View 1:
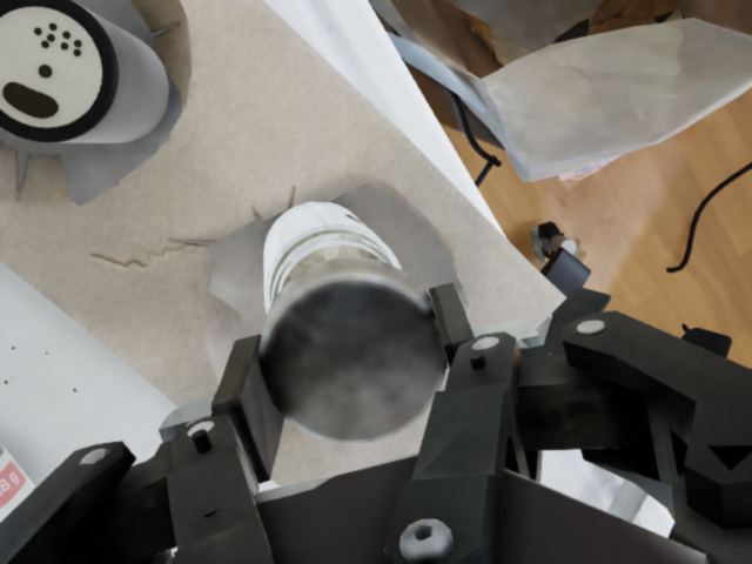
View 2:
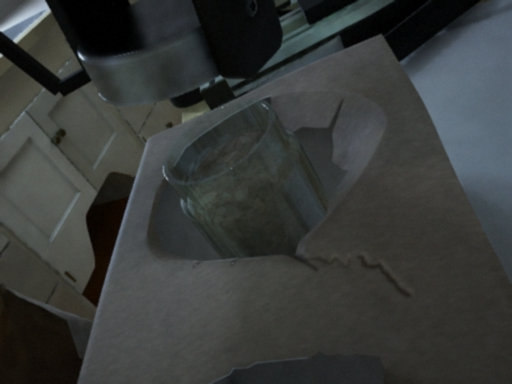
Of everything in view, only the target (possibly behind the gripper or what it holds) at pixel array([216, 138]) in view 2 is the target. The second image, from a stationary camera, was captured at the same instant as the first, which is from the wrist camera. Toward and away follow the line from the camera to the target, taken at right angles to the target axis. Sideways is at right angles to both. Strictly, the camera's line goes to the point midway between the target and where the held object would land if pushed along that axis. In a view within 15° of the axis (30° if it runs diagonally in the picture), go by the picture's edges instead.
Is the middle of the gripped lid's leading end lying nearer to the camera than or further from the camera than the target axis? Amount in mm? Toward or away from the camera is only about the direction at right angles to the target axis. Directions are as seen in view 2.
Further, 1.4 mm

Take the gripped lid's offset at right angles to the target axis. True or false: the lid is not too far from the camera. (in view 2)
False

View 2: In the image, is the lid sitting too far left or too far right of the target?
Right
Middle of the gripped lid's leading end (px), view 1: (353, 341)
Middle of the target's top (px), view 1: (340, 306)
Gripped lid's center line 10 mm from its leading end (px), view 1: (353, 358)
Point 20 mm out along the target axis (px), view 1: (348, 324)
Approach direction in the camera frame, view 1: [-0.15, -0.20, 0.97]
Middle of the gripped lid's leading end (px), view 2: (175, 61)
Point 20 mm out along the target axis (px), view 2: (181, 85)
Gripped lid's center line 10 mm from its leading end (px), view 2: (160, 26)
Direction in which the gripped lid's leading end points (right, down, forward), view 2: [0.29, 0.73, 0.62]
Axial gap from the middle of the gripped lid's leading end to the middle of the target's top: 26.0 mm
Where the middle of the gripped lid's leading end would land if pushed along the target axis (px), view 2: (222, 132)
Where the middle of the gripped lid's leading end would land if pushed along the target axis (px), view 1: (342, 315)

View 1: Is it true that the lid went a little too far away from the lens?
Yes

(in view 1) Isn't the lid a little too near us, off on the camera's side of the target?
No
